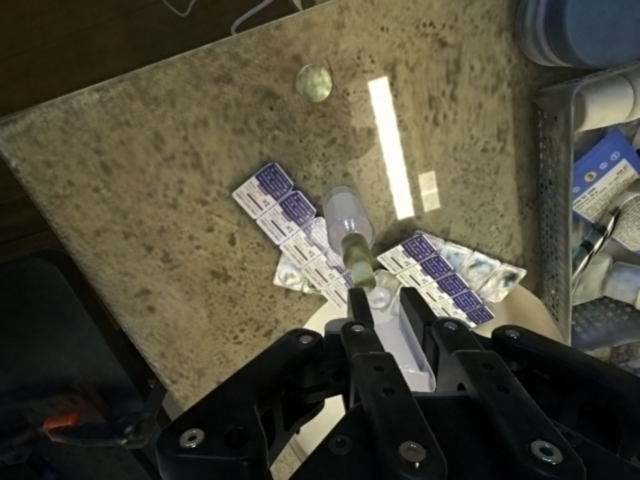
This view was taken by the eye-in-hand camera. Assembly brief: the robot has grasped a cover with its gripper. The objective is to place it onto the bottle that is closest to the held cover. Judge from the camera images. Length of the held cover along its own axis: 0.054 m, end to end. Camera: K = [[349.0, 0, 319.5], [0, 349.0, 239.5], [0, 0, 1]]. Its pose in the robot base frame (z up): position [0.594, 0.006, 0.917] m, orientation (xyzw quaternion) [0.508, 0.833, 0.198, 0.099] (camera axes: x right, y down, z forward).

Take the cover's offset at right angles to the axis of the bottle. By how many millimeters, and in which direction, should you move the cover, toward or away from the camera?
2 mm toward the camera

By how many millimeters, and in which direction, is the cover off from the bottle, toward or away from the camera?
2 mm away from the camera

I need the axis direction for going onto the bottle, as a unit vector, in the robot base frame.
[0.00, 0.00, -1.00]

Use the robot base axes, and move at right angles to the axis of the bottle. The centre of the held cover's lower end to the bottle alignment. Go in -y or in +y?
-y

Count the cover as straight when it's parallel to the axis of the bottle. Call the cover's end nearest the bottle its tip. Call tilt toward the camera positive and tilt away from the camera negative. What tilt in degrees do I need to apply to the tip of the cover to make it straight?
+5°

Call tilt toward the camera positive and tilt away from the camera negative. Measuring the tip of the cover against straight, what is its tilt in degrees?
-5°

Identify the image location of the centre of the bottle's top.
(365, 285)

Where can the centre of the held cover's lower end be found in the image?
(378, 305)

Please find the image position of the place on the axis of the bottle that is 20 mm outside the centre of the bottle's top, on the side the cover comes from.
(371, 308)

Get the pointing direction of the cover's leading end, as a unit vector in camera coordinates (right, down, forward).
[-0.04, -0.35, 0.94]

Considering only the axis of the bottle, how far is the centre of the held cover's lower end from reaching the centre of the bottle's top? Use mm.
17 mm

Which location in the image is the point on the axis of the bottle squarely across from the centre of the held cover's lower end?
(370, 304)

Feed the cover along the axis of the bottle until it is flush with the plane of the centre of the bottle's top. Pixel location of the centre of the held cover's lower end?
(372, 286)
